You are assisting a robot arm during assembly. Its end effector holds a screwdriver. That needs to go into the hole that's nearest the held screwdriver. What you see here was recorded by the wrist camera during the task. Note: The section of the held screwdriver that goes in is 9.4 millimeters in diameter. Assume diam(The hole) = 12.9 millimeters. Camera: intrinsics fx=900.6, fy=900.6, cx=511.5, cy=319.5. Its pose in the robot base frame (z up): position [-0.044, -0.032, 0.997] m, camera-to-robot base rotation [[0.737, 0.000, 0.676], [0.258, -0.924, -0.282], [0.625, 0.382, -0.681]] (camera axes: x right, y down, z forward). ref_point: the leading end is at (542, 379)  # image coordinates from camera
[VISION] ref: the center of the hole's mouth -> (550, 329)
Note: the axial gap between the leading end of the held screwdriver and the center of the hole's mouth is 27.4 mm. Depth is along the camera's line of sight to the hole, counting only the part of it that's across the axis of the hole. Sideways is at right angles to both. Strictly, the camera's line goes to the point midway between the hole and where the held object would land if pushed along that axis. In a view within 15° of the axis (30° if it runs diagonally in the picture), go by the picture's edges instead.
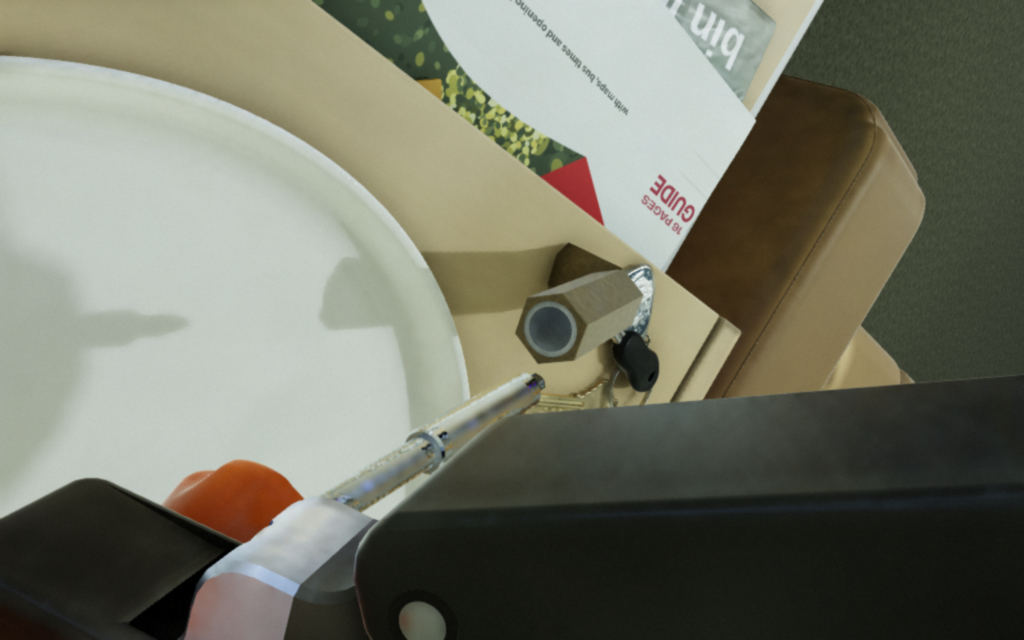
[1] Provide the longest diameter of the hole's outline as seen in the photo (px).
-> 46
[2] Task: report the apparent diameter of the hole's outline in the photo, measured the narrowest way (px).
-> 42
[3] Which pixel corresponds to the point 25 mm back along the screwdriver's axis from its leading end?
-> (498, 406)
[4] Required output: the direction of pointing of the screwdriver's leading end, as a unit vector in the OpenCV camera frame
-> [0.43, -0.19, 0.88]
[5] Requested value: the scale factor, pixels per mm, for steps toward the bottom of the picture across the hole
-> 3.6
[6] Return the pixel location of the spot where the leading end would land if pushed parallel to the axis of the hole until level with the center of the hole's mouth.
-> (578, 357)
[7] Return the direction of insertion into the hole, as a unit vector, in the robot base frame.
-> [0.90, 0.00, -0.43]
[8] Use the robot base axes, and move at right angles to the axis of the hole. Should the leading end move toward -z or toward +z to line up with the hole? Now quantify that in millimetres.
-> 9.1 mm -z
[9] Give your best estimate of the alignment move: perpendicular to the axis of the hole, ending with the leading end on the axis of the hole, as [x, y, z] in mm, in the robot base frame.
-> [-4.4, 4.7, -9.1]
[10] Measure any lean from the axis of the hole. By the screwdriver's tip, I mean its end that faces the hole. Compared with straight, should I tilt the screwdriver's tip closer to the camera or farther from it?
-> Farther from the camera.
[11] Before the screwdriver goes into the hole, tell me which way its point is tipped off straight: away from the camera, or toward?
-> Toward
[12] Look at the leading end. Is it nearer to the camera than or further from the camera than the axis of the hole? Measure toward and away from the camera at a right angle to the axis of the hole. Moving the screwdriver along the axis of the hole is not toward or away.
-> nearer
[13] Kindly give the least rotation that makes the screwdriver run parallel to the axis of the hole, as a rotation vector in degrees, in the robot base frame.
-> [-1, 2, -2]
